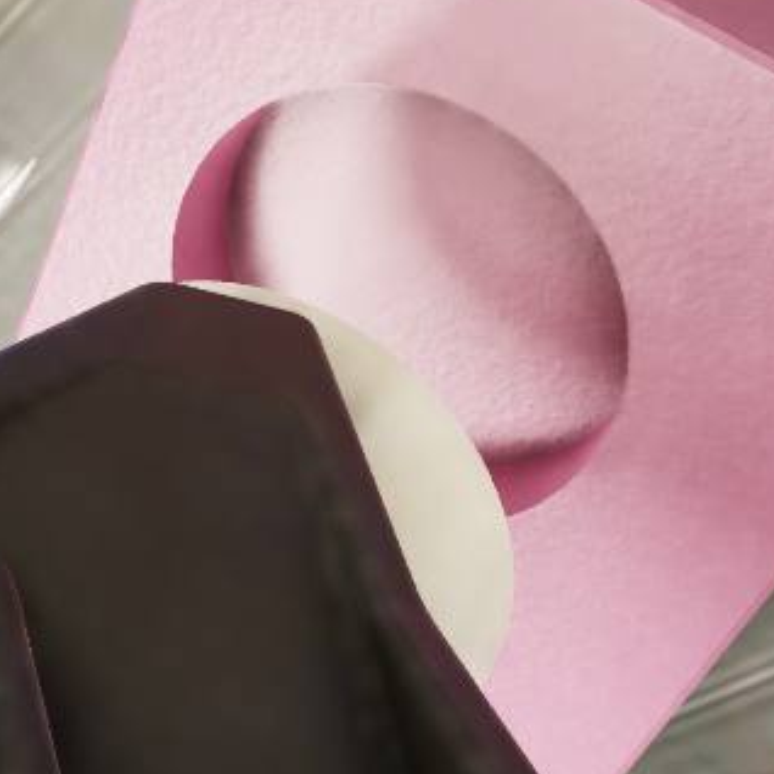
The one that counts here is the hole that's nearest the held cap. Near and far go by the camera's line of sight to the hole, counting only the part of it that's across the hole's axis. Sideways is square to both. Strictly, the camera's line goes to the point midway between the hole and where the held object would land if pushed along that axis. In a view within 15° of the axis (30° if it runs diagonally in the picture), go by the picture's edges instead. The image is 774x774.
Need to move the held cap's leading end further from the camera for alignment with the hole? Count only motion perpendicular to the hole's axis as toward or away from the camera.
No

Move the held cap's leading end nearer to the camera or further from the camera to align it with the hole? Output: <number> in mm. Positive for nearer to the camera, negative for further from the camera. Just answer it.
3.9

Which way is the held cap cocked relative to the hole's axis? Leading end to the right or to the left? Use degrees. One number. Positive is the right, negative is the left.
-1

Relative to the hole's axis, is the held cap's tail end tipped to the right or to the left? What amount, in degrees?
1 deg right

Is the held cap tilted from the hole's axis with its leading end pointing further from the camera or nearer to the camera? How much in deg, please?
0 deg
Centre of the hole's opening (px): (384, 316)
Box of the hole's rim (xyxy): [172, 82, 628, 527]
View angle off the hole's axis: 34 deg
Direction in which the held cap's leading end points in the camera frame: [0.46, -0.41, 0.79]
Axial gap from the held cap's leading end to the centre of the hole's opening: 26.8 mm
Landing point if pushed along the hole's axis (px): (388, 367)
